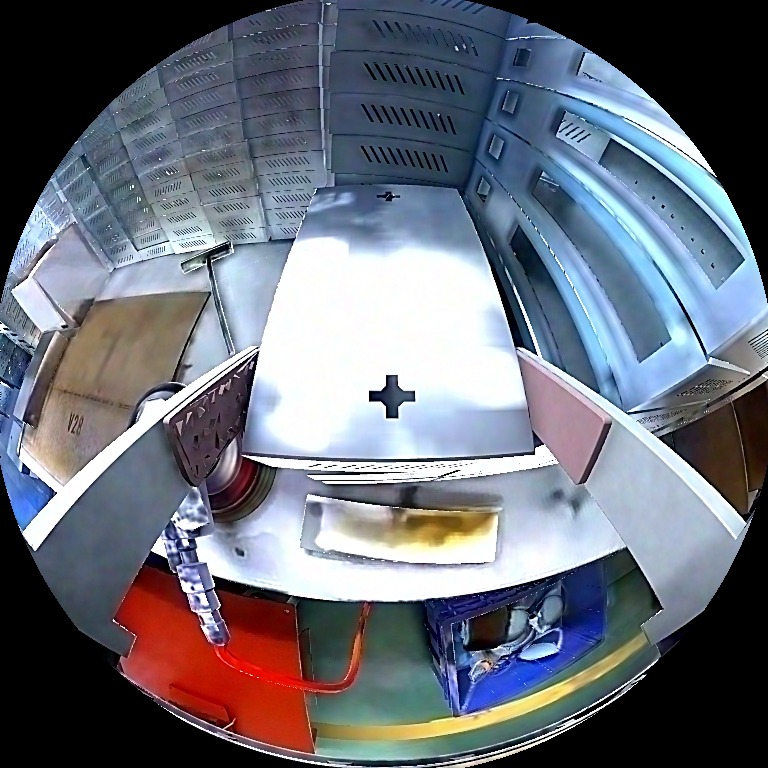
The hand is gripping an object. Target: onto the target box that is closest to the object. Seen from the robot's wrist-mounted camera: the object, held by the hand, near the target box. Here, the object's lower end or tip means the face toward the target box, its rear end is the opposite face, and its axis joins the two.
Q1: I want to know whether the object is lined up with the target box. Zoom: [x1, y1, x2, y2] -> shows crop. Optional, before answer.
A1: [180, 180, 640, 640]
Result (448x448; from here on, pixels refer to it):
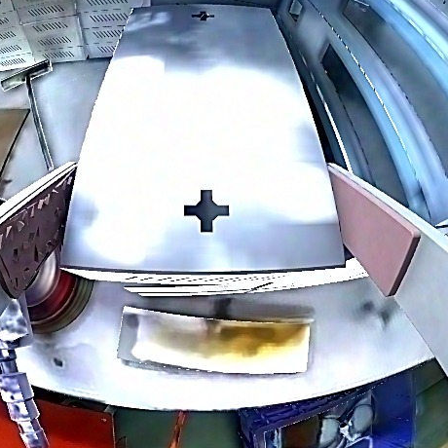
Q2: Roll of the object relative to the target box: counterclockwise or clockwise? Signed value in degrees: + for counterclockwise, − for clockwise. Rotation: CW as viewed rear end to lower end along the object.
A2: -4
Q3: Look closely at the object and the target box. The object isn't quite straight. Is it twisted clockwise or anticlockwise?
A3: clockwise
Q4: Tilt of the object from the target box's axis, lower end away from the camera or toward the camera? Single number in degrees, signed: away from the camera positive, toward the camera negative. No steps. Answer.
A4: 1
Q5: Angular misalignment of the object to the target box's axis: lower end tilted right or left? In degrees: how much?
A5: right, 5°
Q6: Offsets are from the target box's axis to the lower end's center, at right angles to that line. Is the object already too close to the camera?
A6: Yes
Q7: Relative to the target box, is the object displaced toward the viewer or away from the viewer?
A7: Toward the viewer
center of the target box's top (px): [194, 164]
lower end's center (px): [201, 118]
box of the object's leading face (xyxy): [90, 39, 313, 279]
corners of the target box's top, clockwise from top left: [136, 86], [241, 88], [276, 280], [122, 288]
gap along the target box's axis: 52.9 mm
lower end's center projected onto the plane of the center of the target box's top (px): [193, 170]
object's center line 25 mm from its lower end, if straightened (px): [207, 81]
